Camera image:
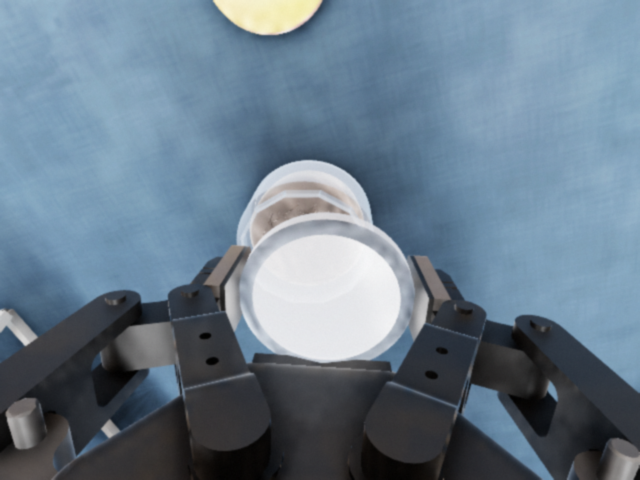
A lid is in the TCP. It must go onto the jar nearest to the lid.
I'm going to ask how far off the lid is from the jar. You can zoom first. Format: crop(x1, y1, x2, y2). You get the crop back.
crop(190, 80, 510, 400)
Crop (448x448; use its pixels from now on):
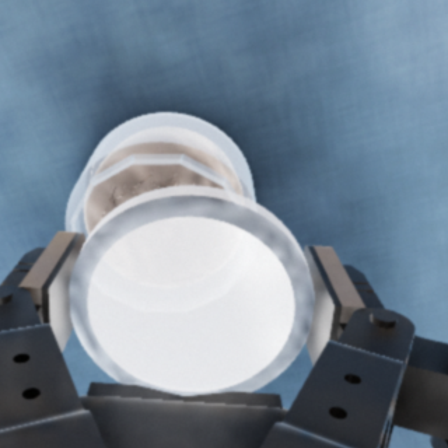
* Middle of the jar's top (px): (160, 241)

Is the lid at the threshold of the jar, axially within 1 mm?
No
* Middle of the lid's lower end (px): (191, 295)
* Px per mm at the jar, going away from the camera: 2.8
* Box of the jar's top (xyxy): [70, 158, 250, 313]
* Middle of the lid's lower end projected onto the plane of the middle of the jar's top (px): (194, 243)

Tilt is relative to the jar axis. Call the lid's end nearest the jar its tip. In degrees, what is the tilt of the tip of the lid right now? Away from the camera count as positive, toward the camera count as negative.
+4°
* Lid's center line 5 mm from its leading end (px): (190, 306)
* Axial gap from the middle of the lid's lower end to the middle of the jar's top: 26.4 mm
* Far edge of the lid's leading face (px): (178, 387)
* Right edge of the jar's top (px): (251, 252)
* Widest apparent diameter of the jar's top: 183 px
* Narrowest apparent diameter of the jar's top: 154 px

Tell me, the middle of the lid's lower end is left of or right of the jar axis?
Right

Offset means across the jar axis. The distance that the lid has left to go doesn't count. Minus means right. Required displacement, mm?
10.2 mm
